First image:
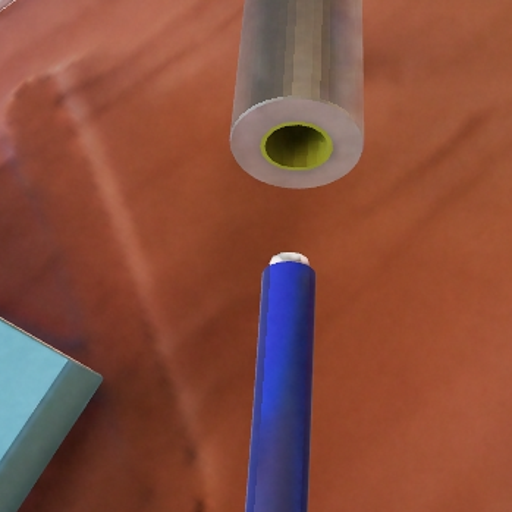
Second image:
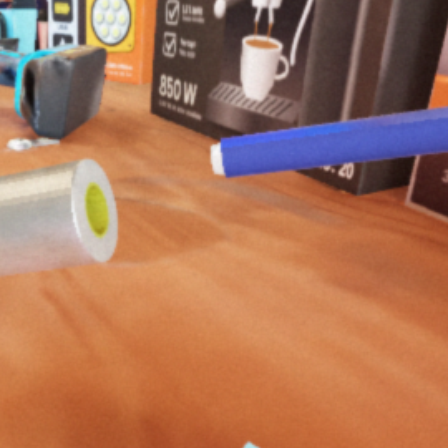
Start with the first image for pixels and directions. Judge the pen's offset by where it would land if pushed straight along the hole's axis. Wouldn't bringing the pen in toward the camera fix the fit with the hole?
No
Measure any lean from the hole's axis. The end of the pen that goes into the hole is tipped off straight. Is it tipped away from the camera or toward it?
toward
